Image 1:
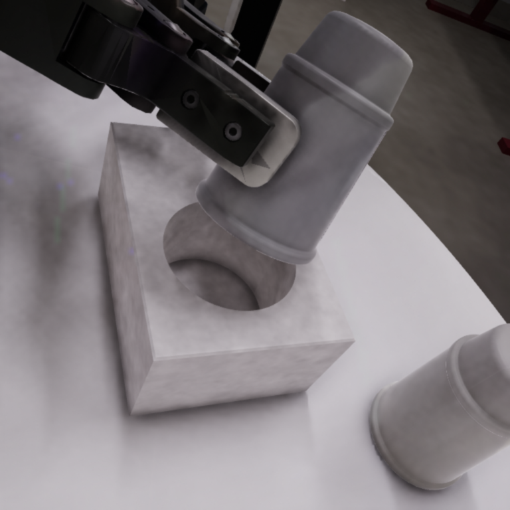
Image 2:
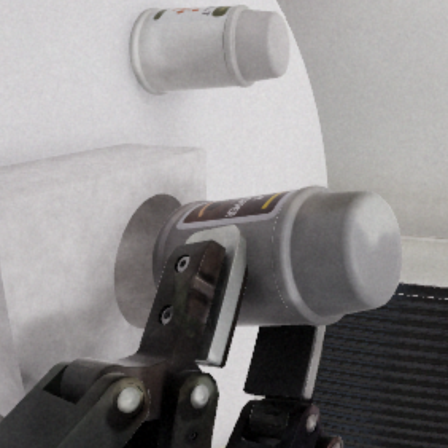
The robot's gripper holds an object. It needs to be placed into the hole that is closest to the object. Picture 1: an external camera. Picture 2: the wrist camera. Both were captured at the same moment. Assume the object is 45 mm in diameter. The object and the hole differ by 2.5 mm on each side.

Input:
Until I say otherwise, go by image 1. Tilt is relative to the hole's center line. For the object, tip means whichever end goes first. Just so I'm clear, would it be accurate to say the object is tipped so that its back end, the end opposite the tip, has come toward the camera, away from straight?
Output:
No
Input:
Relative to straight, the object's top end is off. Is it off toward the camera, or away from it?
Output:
away
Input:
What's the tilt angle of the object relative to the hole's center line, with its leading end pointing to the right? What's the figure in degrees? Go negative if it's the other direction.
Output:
-3
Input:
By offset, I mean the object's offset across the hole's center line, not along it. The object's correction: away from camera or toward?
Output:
Away from the camera.
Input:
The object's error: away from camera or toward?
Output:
Toward the camera.
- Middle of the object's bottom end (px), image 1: (253, 226)
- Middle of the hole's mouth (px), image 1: (232, 251)
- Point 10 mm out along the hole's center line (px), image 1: (241, 233)
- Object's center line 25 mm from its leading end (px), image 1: (292, 161)
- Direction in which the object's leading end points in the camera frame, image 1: [-0.49, 0.80, 0.34]
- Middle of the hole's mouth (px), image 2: (157, 262)
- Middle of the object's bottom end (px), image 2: (203, 264)
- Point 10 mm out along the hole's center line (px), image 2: (181, 267)
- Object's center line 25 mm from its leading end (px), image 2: (256, 262)
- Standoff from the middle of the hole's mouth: 0.0175 m
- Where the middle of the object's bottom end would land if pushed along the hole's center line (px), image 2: (161, 256)
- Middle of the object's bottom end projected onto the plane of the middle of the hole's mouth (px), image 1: (237, 257)
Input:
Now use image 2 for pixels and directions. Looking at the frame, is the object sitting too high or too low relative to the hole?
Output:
Too high
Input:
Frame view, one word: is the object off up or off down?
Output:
up
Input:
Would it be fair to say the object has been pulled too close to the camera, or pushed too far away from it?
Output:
pushed
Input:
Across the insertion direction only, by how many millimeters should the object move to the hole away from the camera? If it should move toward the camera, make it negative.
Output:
-2.1 mm
